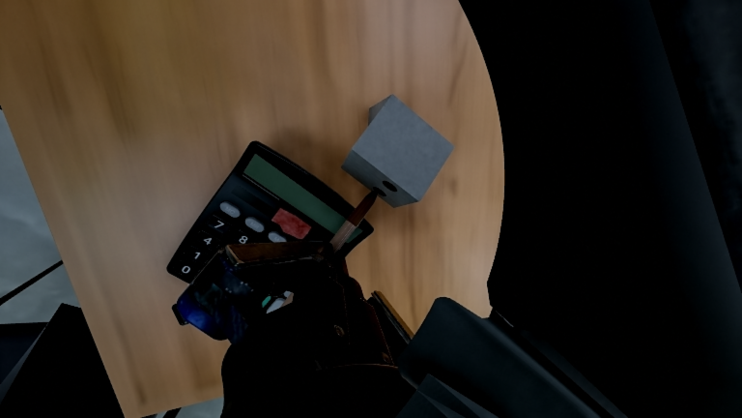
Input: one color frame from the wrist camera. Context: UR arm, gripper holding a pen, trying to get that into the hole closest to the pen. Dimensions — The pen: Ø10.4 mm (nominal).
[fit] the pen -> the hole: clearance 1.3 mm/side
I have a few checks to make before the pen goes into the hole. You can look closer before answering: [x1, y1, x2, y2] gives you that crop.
[330, 160, 430, 260]
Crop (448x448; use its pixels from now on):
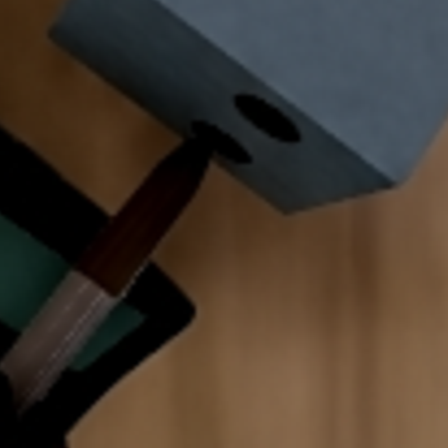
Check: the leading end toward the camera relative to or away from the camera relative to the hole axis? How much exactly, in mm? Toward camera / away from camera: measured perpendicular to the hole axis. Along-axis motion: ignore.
Unclear from this view: somewhere between 12 mm toward and 0 mm. A closer look or another angle would help.
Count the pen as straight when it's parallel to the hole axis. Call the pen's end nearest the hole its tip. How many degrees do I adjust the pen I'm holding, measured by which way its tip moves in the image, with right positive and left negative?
-2°
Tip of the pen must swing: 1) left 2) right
1
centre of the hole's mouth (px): (220, 142)
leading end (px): (209, 134)
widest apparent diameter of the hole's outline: 71 px
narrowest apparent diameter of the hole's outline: 20 px
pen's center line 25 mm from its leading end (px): (126, 243)
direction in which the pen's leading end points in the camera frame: [0.60, -0.79, 0.16]
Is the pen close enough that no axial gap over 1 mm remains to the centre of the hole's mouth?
yes
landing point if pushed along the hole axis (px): (212, 131)
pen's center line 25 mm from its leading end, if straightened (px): (131, 246)
